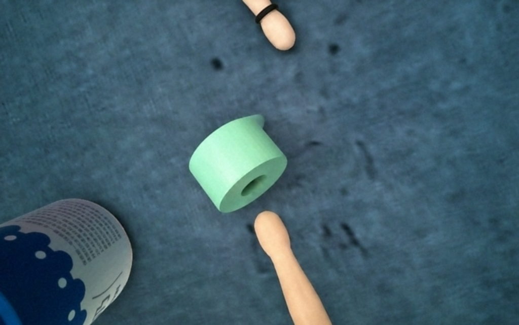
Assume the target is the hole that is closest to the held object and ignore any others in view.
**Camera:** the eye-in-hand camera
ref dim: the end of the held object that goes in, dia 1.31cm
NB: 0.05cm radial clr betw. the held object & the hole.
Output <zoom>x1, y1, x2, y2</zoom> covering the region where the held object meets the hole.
<zoom>200, 110, 390, 300</zoom>
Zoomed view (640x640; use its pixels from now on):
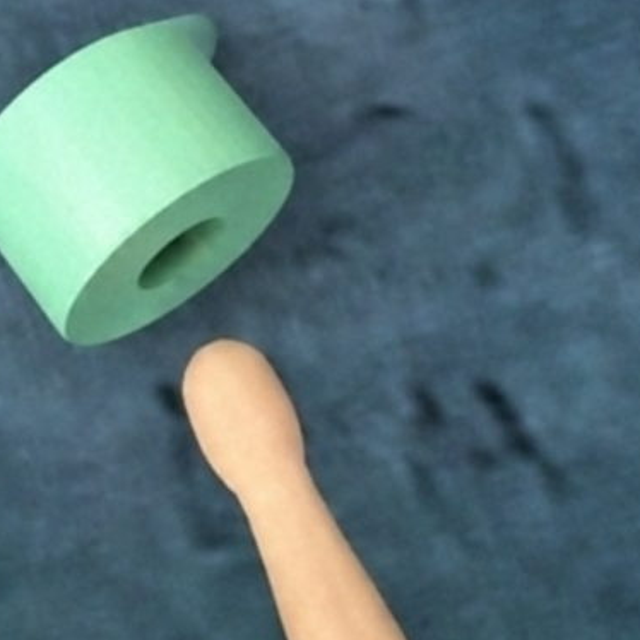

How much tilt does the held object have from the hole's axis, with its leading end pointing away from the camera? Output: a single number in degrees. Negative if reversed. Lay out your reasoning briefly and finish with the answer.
If it were straight, the held object would be seen about 76° from end-on
It's seen about 85° from end-on
Its tail end leans 85 - 76 = 9° farther from the camera, so its leading end points closer to the camera
Final answer: -9

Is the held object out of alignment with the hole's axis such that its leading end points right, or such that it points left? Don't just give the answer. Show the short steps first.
Leading end at (210, 345)
30 mm back along its center line: (306, 558)
If it were straight, that would be at (352, 529)
The difference has a component of 54.9 px left
At about 7.9 px/mm, that's 54.9 / 7.9 = 6.9 mm
Its tail end leans asin(6.9 / 30) = 13° that way, so its leading end points right
Final answer: right

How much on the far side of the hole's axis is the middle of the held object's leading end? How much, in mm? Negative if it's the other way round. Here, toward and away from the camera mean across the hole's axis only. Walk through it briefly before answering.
Leading end at (210, 345), hole at (182, 253)
Gap along the axis ≈ 9.5 mm
Pushed straight in, it lands at (167, 290)
Its miss has a component of 20.2 px farther from the camera
Scale that way ≈ 2.26 px/mm
Offset = 20.2 / 2.26 = 8.9 mm
Final answer: 8.9
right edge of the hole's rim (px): (225, 219)
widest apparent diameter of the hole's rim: 109 px
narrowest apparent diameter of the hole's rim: 33 px
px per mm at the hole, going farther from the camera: 2.4
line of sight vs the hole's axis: 72°
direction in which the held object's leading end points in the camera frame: [-0.41, -0.89, 0.20]
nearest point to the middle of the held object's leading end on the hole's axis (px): (226, 309)
